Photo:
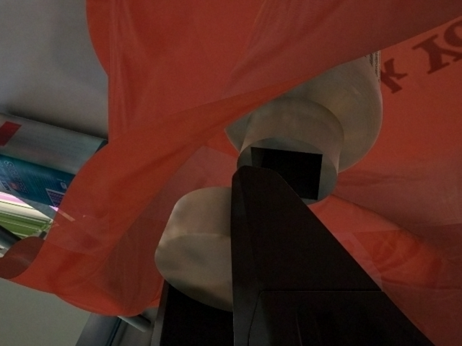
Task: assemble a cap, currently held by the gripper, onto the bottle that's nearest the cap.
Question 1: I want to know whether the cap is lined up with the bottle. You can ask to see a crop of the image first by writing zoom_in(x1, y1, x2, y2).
zoom_in(140, 50, 410, 320)
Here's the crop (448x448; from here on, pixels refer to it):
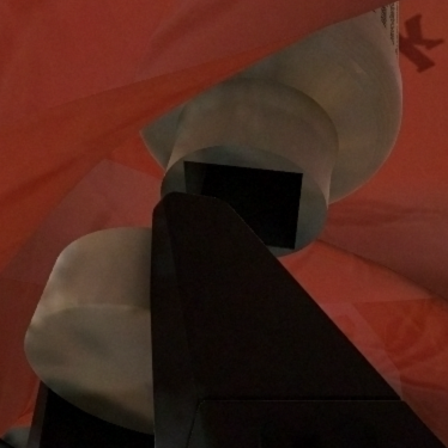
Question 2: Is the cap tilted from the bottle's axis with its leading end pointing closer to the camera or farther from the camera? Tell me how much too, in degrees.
1° farther
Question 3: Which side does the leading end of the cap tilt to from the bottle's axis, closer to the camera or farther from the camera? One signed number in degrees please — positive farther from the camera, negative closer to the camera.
1
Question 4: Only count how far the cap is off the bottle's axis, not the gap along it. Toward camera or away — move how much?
2 mm toward the camera.
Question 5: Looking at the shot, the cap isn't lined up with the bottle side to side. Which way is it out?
Left
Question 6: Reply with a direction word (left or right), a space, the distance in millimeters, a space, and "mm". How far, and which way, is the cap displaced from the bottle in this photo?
left 9 mm
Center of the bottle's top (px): (241, 207)
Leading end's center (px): (165, 305)
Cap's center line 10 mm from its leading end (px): (151, 357)
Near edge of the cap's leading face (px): (179, 232)
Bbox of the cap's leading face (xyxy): [53, 226, 284, 367]
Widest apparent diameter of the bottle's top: 169 px
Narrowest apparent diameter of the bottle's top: 111 px
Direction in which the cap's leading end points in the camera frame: [0.23, -0.72, 0.66]
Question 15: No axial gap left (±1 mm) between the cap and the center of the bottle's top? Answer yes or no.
No
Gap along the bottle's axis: 0.023 m
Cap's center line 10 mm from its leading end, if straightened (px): (150, 357)
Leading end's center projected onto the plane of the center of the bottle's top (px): (193, 204)
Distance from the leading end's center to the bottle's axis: 0.009 m
